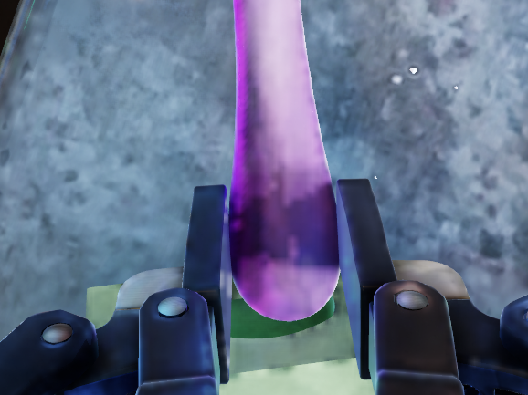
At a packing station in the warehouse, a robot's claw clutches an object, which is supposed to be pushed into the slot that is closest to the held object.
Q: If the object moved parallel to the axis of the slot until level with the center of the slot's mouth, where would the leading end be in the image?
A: (293, 331)
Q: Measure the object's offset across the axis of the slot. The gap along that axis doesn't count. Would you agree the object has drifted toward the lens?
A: Yes
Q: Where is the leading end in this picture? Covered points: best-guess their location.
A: (292, 314)
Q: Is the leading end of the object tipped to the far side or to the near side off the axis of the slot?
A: Near side
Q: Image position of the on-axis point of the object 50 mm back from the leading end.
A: (272, 95)
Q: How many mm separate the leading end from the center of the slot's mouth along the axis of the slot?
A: 4.9 mm
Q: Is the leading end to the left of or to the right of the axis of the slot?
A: Right
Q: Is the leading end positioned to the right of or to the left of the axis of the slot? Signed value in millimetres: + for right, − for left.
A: 4.6
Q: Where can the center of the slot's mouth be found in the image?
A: (271, 315)
